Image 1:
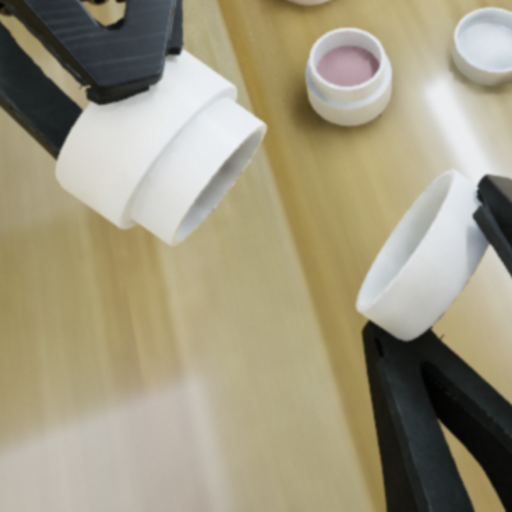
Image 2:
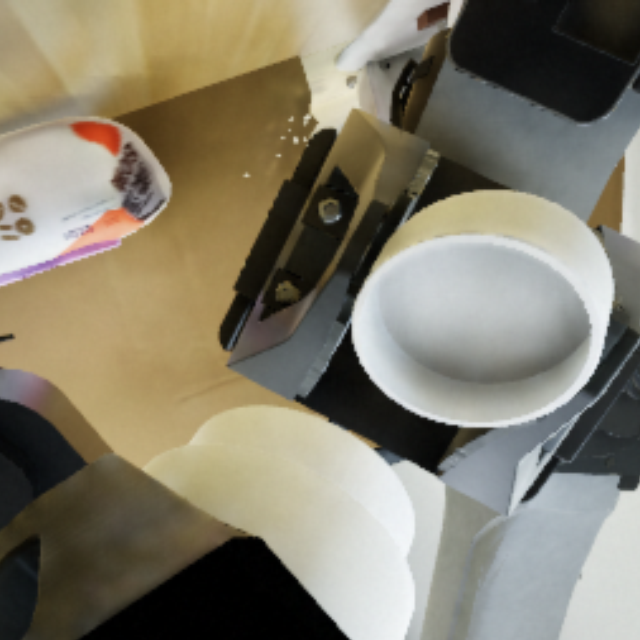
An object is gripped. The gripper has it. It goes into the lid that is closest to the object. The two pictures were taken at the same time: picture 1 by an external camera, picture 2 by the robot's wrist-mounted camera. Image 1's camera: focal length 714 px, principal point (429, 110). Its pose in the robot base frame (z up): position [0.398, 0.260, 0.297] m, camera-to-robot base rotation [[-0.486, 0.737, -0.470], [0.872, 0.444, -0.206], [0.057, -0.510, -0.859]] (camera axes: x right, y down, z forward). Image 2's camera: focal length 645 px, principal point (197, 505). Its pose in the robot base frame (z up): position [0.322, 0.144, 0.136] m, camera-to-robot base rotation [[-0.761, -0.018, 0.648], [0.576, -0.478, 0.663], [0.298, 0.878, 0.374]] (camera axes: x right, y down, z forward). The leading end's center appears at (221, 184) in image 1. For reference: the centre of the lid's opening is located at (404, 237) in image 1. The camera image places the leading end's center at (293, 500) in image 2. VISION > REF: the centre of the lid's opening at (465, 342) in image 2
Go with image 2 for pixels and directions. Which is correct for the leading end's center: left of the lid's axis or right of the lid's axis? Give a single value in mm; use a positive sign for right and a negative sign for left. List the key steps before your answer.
Leading end at (293, 500), lid at (465, 342)
Gap along the axis ≈ 35.4 mm
Pushed straight in, it lands at (382, 322)
Its miss has a component of 84.4 px left
Scale that way ≈ 7.04 px/mm
Offset = 84.4 / 7.04 = 12.0 mm
Answer: -12.0
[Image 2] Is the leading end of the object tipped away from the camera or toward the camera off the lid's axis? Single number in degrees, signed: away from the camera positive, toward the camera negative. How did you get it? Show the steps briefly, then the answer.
Leading end at (293, 500)
10 mm back along its center line: (260, 562)
If it were straight, that would be at (261, 566)
The difference has a component of 3.4 px toward the camera
At about 4.1 px/mm, that's 3.4 / 4.1 = 0.8 mm
Its back end leans asin(0.8 / 10) = 5° that way, so its leading end points away from the camera
Answer: 5
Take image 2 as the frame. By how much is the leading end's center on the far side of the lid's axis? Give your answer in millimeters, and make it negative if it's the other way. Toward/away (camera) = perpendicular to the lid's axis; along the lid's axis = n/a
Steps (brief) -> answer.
Image 2: leading end at (293, 500), lid at (465, 342)
Image 1: leading end at (221, 184), lid at (404, 237)
Let g be the gap along the axis, d the offset away from image 2's camera, and s the offset to the right in image 2
s ≈ -12.0 mm
In image 2 it looks 22.7 mm out along the axis: 0.63 g + 0.77 d + 0.07 s = 22.7
In image 1 it looks 35.2 mm out along the axis: 0.98 g - 0.18 d - 0.05 s = 35.2
Solving: g = 35.6 mm, d = 1.5 mm
Answer: 1.5
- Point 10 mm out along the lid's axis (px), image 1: (364, 208)
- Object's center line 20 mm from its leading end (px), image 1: (136, 124)
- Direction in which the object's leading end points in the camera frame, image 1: [0.81, 0.58, 0.02]
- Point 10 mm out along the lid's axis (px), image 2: (447, 389)
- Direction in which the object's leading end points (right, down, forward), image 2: [0.45, -0.70, 0.55]
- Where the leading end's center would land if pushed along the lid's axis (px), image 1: (369, 286)
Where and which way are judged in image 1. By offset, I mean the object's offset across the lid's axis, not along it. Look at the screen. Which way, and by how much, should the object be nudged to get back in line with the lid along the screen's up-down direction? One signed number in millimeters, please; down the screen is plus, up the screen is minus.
-11.8 mm
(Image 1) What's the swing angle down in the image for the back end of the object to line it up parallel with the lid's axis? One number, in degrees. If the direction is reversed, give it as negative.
1
